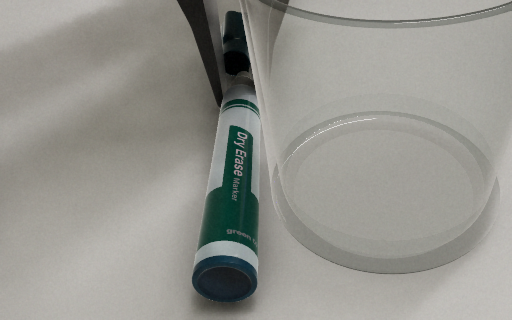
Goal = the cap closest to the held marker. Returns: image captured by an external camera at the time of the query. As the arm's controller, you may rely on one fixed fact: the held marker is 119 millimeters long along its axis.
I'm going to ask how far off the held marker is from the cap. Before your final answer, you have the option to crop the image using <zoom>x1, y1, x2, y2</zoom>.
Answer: <zoom>180, 30, 280, 130</zoom>
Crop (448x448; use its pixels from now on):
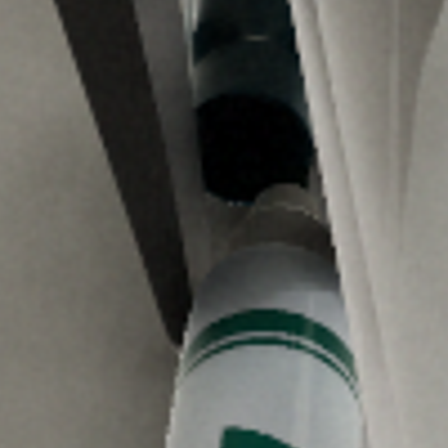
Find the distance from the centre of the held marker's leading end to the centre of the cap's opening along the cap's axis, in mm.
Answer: 2.1 mm
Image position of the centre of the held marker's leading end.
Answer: (290, 177)
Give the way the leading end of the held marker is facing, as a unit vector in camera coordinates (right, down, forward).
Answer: [0.03, -0.65, 0.76]
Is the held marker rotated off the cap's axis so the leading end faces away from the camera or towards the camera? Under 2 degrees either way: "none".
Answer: away
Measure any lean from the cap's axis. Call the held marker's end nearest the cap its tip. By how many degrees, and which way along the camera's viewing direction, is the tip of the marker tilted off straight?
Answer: 2.6° away from the camera
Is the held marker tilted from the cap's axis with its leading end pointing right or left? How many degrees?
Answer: right, 0.5 degrees
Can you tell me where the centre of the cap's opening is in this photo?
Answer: (246, 150)
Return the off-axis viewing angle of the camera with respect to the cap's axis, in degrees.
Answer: 33.0 degrees
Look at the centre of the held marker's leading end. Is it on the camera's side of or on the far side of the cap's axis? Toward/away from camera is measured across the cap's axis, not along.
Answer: far side
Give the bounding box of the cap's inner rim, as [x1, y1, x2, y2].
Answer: [186, 98, 306, 201]
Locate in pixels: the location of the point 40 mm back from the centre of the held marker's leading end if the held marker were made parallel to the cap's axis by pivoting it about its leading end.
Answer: (271, 423)
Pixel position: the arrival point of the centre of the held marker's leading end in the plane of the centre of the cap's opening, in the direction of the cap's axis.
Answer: (290, 166)
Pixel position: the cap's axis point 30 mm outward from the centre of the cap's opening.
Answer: (228, 326)
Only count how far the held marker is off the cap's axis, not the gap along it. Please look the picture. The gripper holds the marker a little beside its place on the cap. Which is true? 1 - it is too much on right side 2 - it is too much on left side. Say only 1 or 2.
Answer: 1
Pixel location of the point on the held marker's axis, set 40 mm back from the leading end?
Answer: (268, 407)
